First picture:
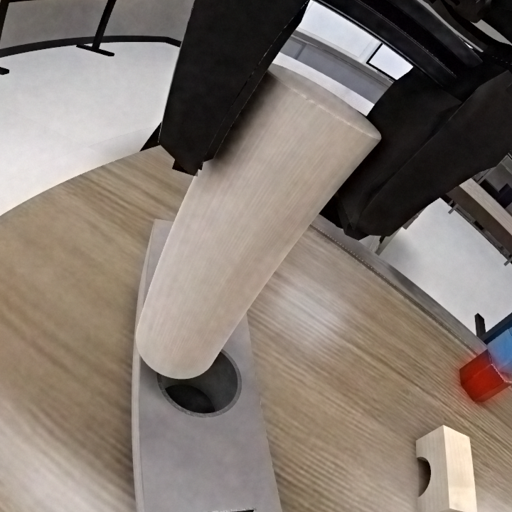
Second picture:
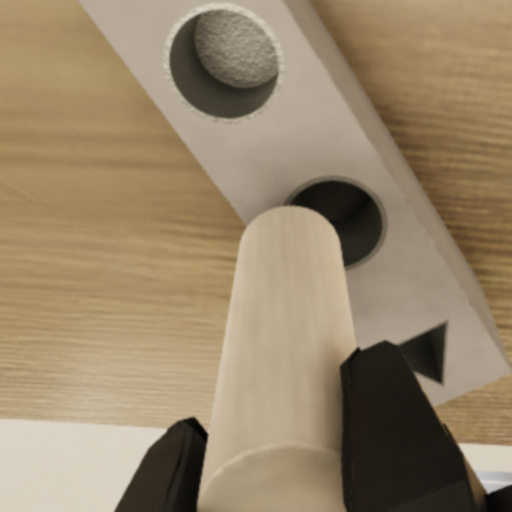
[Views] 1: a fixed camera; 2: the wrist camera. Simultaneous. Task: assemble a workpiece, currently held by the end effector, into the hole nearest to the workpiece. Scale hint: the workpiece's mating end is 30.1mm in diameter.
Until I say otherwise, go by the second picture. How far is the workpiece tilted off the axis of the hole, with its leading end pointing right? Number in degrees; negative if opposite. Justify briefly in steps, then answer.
Leading end at (290,250)
50 mm back along its center line: (291,359)
If it were straight, that would be at (274,364)
The difference has a component of 16.1 px right
At about 4.52 px/mm, that's 16.1 / 4.52 = 3.6 mm
Its back end leans asin(3.6 / 50) = 4° that way, so its leading end points left
=> -4
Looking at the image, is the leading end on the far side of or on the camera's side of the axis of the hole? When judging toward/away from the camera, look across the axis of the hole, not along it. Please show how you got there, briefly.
The second picture: leading end at (290,250), hole at (333,225)
The first picture: leading end at (176,342), hole at (200,376)
Let g be the gap along the axis, d the offset away from the second picture's camera, and s the offset to the right in the second picture
s ≈ -12.5 mm
In the second picture it looks 7.6 mm out along the axis: 0.47 g + 0.88 d + 0.06 s = 7.6
In the first picture it looks 7.2 mm out along the axis: 0.56 g - 0.82 d - 0.16 s = 7.2
Solving: g = 13.0 mm, d = 2.5 mm
=> Far side
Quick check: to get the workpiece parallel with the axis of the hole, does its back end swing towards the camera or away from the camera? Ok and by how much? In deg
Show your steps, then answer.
If it were straight, the workpiece would be seen about 31° from end-on
It's seen about 29° from end-on
Its back end leans 31 - 29 = 2° towards the camera, so its leading end points away from the camera
=> 2° away
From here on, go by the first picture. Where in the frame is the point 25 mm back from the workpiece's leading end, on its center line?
(198,295)
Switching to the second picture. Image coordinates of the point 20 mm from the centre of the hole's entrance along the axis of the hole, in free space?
(333,258)
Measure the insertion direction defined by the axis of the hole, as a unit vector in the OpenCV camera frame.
[0.02, -0.42, 0.91]
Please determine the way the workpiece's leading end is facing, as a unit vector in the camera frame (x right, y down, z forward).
[-0.06, -0.39, 0.92]
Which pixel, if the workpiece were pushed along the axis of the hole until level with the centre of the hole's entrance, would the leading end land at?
(293,229)
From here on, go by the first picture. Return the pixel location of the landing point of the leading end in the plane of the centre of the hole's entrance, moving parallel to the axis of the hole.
(170,362)
